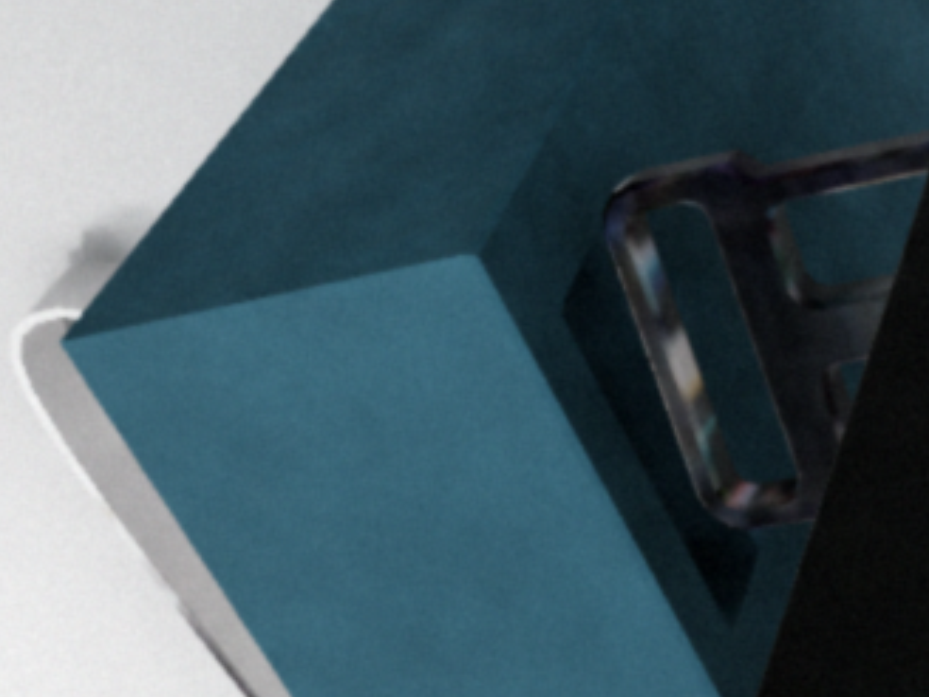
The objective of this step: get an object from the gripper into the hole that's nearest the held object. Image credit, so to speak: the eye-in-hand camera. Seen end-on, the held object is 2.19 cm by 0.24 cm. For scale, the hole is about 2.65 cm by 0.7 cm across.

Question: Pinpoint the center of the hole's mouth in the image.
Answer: [664, 437]
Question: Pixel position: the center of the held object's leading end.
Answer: [656, 360]
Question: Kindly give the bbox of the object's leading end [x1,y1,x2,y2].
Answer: [588, 183, 723, 535]
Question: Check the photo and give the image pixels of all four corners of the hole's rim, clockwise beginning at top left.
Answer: [595, 236], [759, 550], [732, 633], [558, 310]
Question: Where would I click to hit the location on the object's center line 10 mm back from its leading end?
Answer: [813, 328]
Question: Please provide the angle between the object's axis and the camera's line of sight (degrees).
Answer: 62
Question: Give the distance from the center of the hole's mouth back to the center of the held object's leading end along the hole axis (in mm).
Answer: 6.1
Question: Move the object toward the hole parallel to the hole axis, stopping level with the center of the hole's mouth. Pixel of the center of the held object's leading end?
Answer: [564, 378]
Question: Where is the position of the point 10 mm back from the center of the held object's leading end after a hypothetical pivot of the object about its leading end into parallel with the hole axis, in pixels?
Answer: [813, 329]
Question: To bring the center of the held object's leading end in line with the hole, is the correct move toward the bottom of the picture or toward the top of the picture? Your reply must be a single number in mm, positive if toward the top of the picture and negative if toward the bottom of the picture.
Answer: -4.5
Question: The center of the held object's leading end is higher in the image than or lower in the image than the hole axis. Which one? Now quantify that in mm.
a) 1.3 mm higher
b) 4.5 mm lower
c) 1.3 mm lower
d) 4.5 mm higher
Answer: d
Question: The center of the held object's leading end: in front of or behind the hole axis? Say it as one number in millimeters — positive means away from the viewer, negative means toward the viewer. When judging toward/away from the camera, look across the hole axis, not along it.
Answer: -11.1
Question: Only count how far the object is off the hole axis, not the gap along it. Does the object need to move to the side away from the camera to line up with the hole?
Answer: Yes
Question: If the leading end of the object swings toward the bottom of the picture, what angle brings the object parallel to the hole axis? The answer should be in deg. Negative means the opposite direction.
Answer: 0
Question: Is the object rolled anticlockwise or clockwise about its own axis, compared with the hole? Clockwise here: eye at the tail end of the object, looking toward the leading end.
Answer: clockwise
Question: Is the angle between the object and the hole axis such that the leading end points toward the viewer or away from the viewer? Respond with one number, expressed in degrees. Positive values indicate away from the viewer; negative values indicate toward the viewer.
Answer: 0
